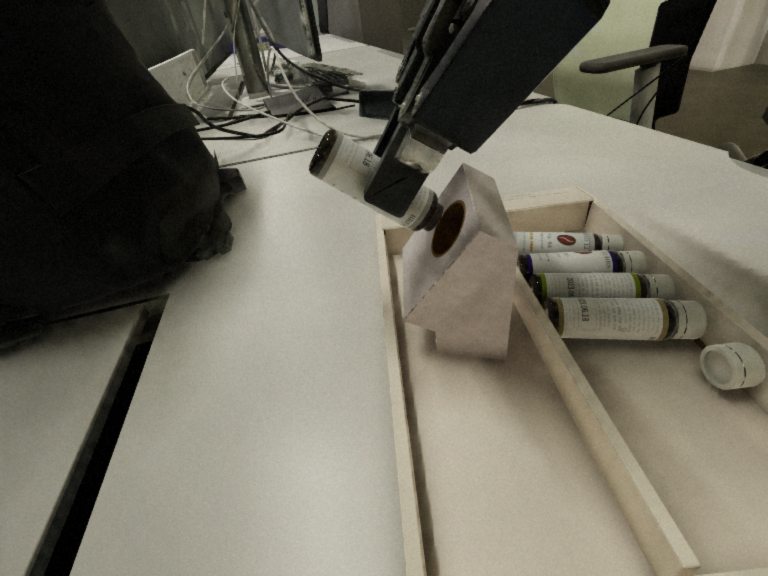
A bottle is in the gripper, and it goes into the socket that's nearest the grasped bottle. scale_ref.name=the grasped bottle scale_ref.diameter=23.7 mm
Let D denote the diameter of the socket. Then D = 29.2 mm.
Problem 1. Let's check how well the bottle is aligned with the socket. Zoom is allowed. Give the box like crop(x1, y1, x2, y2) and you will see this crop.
crop(240, 80, 470, 310)
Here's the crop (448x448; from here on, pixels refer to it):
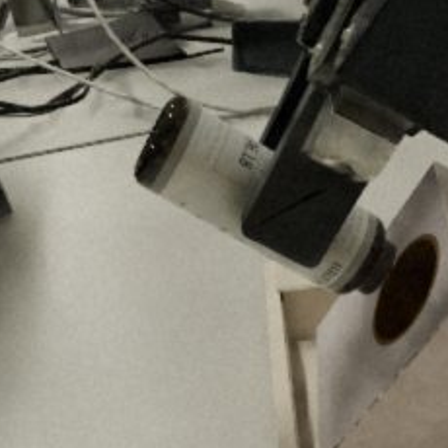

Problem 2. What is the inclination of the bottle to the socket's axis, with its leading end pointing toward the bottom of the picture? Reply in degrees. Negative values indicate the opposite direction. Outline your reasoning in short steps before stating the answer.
Leading end at [378, 269]
50 mm back along its center line: [220, 176]
If it were straight, that would be at [210, 193]
The difference has a component of 20.0 px toward the top of the picture
At about 4.06 px/mm, that's 20.0 / 4.06 = 4.9 mm
Its rear end leans asin(4.9 / 50) = 6° that way, so its leading end points toward the bottom of the picture
=> 6

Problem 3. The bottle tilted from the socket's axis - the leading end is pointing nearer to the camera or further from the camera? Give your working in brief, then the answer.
If it were straight, the bottle would be seen about 69° from end-on
It's seen about 67° from end-on
Its rear end leans 69 - 67 = 2° nearer to the camera, so its leading end points further from the camera
=> further

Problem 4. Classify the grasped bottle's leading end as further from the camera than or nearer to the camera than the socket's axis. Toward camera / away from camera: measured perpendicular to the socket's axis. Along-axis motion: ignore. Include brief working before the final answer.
Leading end at [378, 269], socket at [404, 290]
Gap along the axis ≈ 7.0 mm
Pushed straight in, it lands at [399, 278]
Its miss has a component of 9.2 px further from the camera
Scale that way ≈ 1.42 px/mm
Offset = 9.2 / 1.42 = 6.5 mm
=> further
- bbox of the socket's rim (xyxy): [375, 239, 436, 340]
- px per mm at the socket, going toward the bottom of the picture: 3.8
